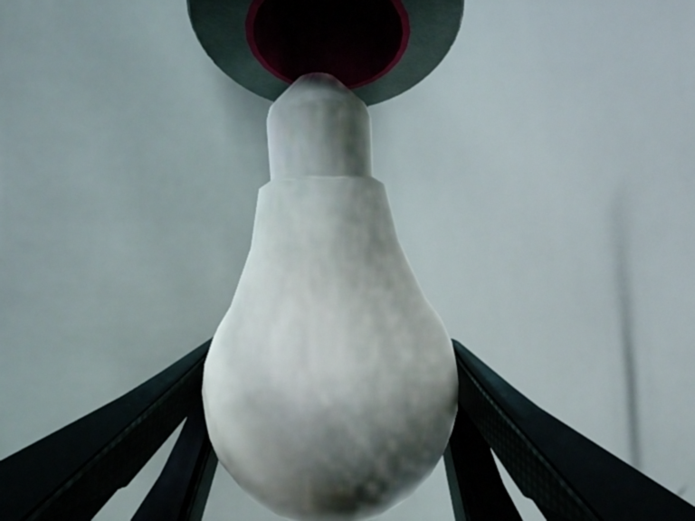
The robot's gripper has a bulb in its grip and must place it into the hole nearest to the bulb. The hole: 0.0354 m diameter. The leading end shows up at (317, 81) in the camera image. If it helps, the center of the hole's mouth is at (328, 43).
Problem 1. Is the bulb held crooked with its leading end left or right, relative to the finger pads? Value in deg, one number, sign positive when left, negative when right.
4.2
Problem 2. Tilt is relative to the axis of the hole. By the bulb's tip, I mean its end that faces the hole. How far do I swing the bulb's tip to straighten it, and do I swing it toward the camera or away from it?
11.3°, away from the camera
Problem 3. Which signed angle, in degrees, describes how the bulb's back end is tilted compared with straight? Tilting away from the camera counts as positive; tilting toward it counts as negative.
+11.3°
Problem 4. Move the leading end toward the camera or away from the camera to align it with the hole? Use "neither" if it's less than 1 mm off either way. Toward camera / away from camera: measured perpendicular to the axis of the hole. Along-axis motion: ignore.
toward
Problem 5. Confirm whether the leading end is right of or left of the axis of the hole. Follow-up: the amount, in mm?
3 mm left
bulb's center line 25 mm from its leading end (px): (322, 184)
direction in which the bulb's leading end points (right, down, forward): [-0.05, -0.99, -0.12]
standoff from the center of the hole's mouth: 9 mm
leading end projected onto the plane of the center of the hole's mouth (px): (316, 48)
